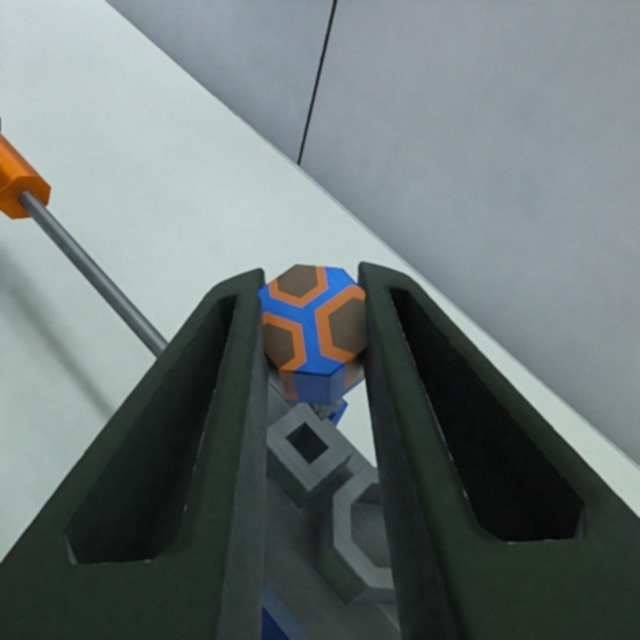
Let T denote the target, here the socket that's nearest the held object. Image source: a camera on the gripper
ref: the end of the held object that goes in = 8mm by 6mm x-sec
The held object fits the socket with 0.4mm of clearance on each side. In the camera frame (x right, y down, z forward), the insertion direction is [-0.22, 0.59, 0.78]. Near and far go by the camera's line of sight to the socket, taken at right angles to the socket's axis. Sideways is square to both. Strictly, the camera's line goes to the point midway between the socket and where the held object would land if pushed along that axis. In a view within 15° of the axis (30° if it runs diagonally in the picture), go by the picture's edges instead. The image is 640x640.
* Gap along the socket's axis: 22 mm
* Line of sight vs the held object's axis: 15 degrees
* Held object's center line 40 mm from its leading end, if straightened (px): (380, 268)
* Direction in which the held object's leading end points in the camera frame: [0.03, 0.39, 0.92]
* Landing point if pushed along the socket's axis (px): (300, 443)
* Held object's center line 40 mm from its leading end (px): (312, 323)

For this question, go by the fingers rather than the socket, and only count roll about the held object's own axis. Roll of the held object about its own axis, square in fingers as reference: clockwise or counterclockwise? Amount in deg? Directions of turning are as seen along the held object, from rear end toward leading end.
Counterclockwise, 35 degrees

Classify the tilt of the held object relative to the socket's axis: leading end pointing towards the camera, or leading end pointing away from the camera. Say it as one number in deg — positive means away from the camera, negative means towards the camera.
19

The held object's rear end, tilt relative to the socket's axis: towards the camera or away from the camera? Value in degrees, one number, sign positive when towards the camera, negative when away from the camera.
19

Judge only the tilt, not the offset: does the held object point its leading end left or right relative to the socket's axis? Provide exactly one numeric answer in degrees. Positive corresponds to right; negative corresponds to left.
7

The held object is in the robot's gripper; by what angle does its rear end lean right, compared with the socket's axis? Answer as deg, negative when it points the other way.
-7
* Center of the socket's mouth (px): (307, 442)

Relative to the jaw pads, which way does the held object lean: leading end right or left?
Right
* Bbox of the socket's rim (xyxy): [284, 421, 329, 465]

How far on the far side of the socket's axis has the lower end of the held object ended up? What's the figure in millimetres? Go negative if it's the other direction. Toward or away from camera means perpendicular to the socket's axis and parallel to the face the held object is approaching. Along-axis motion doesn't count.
-1

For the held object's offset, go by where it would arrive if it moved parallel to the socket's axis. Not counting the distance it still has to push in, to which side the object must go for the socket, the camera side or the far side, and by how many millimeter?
To the far side, 1 mm.
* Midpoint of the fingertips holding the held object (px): (311, 296)

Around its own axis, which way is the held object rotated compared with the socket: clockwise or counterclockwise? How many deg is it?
Clockwise, 5 degrees

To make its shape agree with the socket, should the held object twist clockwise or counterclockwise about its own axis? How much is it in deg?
Counterclockwise, 5 degrees
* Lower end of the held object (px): (320, 398)
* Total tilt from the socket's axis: 20 degrees
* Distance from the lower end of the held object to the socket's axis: 2 mm
